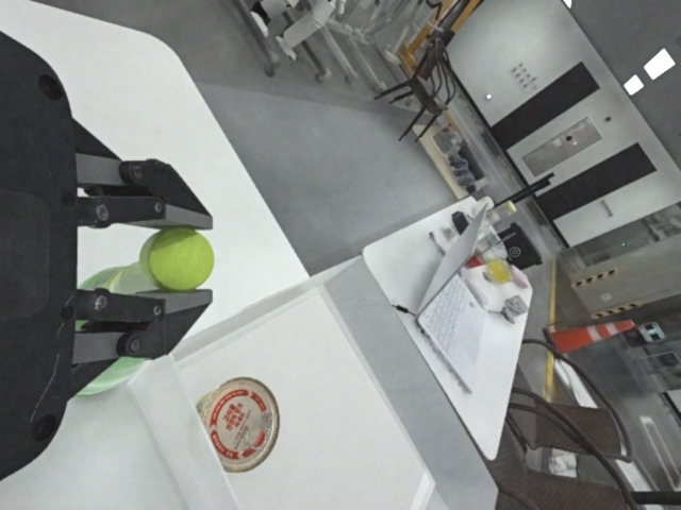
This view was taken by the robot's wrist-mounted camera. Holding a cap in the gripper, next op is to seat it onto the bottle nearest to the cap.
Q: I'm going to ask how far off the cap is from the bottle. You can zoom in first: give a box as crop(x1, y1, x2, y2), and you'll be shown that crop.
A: crop(90, 190, 240, 340)
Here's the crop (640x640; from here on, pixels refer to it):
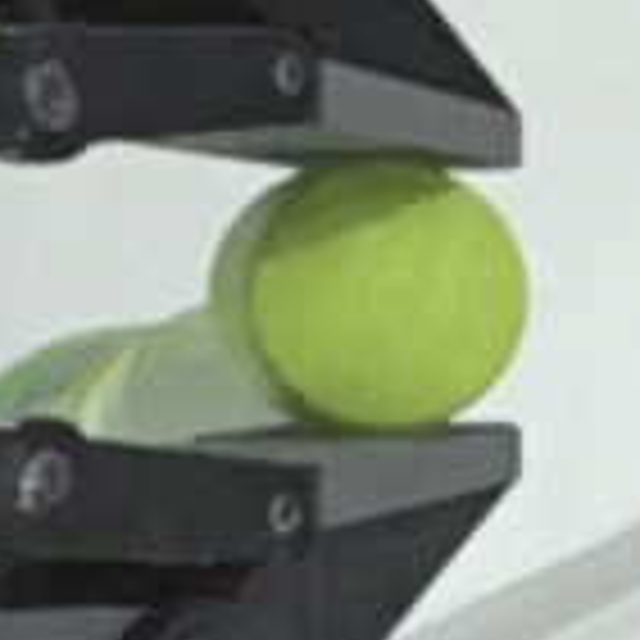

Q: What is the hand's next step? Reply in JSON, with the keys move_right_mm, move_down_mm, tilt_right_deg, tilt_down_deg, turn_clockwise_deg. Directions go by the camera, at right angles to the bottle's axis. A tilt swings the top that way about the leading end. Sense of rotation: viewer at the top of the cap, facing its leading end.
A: {"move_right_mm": -3.1, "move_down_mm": 1.8, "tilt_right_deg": -11, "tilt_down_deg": -23, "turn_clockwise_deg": 0}
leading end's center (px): (357, 296)
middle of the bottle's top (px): (248, 395)
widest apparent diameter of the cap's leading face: 284 px
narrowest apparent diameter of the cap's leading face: 266 px
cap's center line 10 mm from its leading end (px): (393, 296)
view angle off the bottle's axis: 28 degrees
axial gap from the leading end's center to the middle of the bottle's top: 2.68 cm
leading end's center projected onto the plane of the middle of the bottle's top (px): (280, 391)
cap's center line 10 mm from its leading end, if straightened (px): (390, 256)
